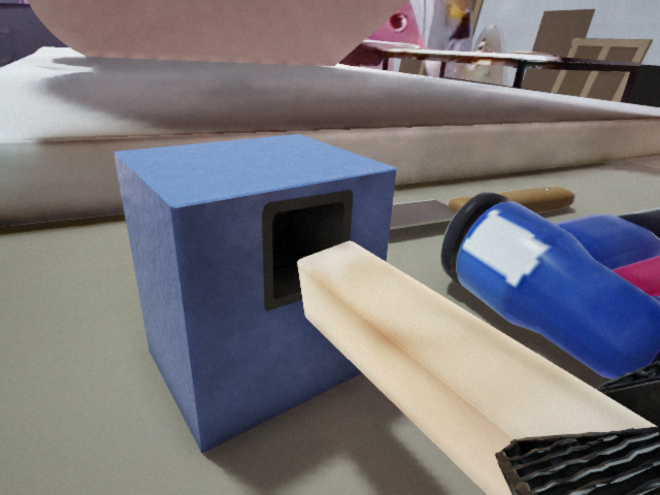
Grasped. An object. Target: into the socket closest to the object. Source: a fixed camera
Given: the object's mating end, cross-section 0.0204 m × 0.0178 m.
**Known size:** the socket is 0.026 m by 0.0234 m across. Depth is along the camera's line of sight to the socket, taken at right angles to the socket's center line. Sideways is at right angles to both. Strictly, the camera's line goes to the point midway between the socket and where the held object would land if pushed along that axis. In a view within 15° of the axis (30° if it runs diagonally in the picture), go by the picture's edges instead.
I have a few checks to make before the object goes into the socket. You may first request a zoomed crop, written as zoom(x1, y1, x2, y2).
zoom(180, 95, 580, 495)
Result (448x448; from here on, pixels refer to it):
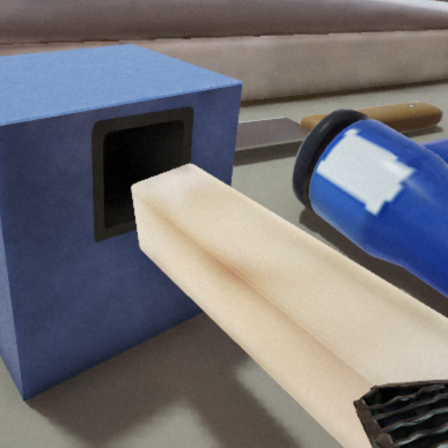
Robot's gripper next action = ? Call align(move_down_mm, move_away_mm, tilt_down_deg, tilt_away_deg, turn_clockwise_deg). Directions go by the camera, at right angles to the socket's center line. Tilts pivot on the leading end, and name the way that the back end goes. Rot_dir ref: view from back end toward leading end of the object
align(-3.6, -5.7, -2, 2, 9)
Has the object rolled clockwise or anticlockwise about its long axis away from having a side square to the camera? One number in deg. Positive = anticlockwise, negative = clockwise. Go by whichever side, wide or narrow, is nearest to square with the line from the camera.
-35.3
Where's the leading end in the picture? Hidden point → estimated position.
(164,204)
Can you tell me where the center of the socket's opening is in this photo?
(144,173)
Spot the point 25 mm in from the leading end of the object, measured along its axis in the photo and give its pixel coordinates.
(228,257)
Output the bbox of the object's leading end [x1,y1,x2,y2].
[128, 158, 195, 249]
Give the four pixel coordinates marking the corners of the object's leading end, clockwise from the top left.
(128,183), (190,158), (195,222), (138,249)
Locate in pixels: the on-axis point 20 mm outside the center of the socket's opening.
(195,207)
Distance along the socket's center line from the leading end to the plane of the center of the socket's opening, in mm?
6.3 mm
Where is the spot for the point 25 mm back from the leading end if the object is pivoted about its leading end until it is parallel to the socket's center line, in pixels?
(233,254)
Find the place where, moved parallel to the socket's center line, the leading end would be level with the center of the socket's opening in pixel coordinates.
(150,194)
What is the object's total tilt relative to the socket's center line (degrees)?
3.3
